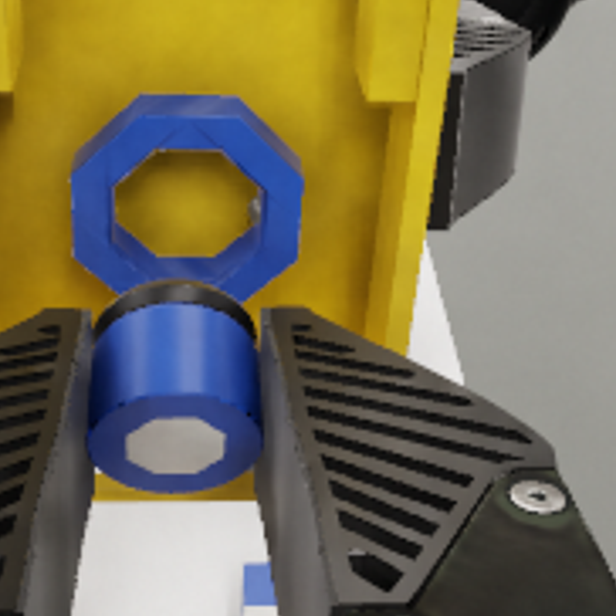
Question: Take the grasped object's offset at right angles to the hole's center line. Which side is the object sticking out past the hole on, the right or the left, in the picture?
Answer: left

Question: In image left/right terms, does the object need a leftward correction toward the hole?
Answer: No

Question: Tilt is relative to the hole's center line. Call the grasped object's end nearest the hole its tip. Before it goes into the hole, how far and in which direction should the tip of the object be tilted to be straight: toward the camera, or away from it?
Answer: 15° away from the camera

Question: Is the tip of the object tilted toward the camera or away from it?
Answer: toward

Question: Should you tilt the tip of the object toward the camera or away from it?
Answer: away
